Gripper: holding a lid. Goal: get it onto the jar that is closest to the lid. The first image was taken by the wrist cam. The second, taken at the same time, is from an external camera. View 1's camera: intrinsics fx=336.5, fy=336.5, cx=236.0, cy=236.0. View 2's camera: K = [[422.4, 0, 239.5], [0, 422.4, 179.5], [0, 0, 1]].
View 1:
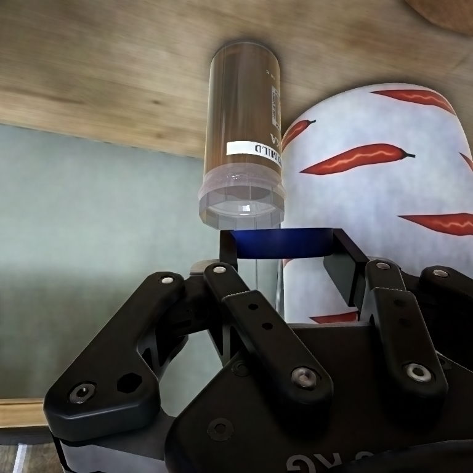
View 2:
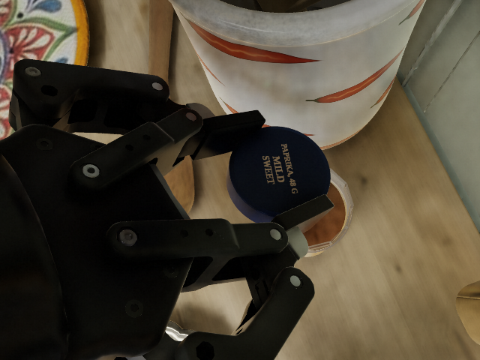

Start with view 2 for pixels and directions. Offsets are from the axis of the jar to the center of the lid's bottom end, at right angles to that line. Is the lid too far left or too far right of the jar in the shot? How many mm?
Left, 16.4 mm

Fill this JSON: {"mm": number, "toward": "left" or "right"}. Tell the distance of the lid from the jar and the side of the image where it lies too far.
{"mm": 16.4, "toward": "left"}

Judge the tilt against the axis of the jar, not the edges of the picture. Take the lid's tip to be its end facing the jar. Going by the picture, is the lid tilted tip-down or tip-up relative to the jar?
tip-down

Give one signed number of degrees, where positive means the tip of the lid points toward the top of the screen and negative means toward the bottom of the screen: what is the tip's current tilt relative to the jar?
-14

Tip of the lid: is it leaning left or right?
Left.

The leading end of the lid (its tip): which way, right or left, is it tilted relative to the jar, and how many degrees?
Left, 14°

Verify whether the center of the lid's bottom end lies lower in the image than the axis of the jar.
No
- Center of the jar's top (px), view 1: [242, 217]
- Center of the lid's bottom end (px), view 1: [280, 229]
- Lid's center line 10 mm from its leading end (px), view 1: [280, 249]
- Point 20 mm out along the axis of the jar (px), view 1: [241, 254]
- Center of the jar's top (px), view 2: [308, 204]
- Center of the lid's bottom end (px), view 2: [275, 181]
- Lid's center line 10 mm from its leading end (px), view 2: [279, 171]
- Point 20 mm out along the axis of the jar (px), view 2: [309, 197]
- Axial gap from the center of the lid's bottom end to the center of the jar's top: 8.7 mm
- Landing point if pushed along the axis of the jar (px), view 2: [276, 185]
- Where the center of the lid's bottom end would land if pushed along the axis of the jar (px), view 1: [279, 213]

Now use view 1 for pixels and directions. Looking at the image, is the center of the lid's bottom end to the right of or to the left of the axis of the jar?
Right

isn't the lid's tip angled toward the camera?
yes
